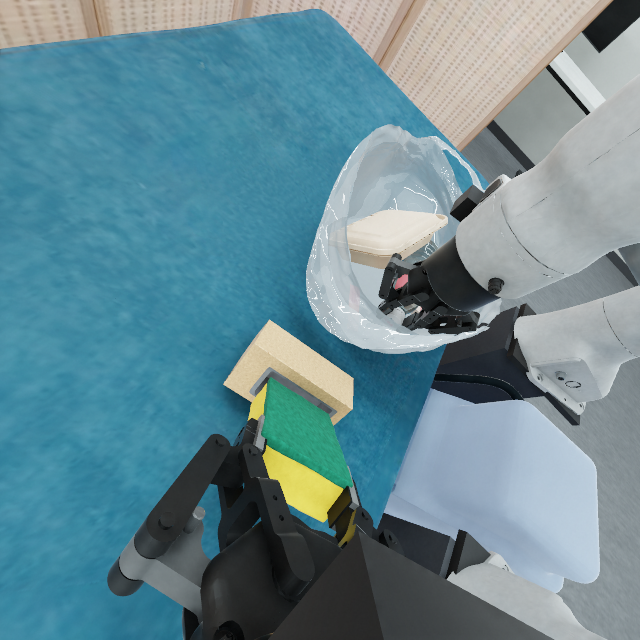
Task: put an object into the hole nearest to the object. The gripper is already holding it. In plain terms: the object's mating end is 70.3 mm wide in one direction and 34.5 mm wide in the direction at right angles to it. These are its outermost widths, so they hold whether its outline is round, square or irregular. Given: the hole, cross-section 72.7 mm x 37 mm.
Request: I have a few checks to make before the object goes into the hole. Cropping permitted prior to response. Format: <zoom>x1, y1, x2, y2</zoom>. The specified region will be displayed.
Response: <zoom>190, 290, 460, 560</zoom>
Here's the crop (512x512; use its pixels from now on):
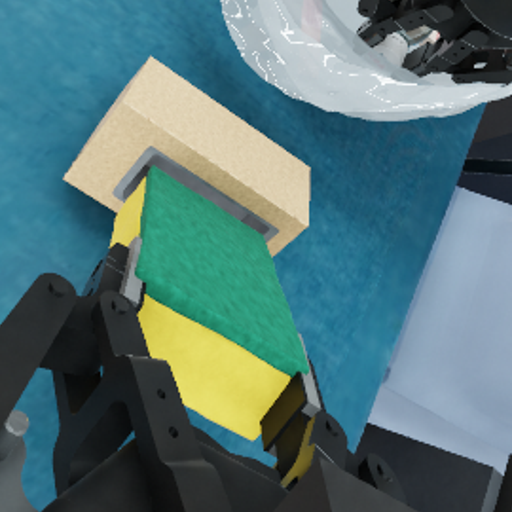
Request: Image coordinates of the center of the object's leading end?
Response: (190, 225)
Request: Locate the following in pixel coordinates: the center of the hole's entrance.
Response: (194, 212)
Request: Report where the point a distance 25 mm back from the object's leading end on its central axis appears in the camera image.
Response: (191, 250)
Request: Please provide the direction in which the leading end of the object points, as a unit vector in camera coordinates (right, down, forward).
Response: [-0.13, -0.14, 0.98]
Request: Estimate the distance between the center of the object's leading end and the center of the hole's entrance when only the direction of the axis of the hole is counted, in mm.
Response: 8.5
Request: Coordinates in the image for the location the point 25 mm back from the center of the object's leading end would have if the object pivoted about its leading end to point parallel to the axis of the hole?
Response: (179, 264)
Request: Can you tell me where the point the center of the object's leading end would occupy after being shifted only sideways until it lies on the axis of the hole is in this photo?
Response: (191, 223)
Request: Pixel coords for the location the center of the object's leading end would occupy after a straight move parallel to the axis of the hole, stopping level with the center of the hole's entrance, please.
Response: (193, 214)
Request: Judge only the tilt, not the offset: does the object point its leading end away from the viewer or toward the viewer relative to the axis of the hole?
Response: Away
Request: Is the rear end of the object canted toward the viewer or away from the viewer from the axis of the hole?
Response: Toward
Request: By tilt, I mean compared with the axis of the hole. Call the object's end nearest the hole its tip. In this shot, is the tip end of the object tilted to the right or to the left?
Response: It's tilted to the left.
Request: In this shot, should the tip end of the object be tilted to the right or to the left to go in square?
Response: It should be tilted to the right.
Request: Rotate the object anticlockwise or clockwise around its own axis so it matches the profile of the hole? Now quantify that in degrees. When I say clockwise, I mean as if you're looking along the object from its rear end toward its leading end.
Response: 0°
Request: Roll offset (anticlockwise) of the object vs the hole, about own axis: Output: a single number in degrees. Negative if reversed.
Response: 0
